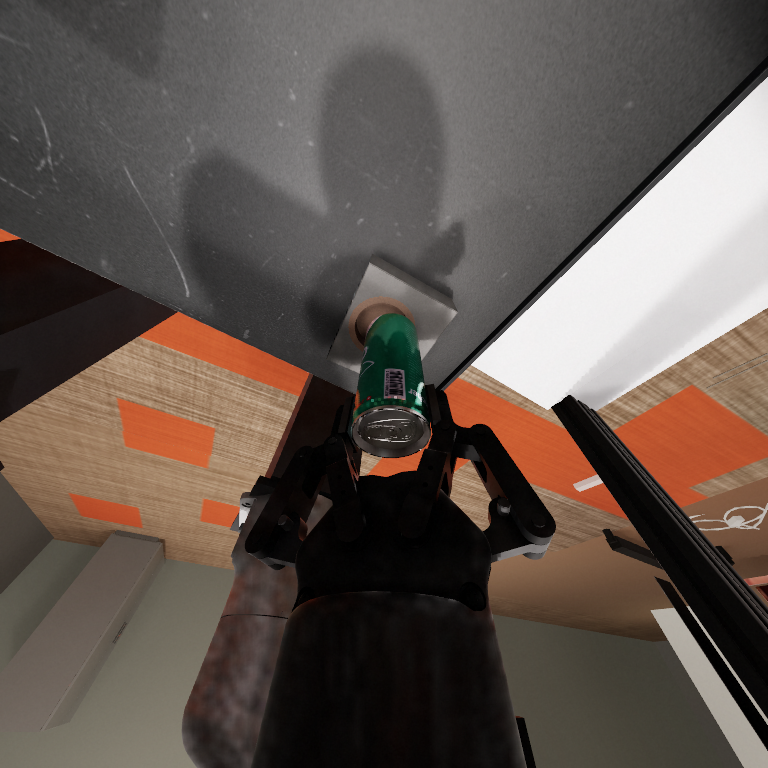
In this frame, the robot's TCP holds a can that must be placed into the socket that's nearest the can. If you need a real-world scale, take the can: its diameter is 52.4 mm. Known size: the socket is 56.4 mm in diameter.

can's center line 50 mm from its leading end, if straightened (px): x=391, y=360
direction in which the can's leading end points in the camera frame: [0.03, -0.65, 0.76]
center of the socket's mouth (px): x=381, y=329
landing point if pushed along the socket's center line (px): x=391, y=332
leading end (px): x=391, y=333
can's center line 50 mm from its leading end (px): x=391, y=361
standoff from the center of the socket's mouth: 1.9 mm
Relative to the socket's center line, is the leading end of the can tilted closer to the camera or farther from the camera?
closer
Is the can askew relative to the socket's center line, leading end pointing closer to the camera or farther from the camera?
closer
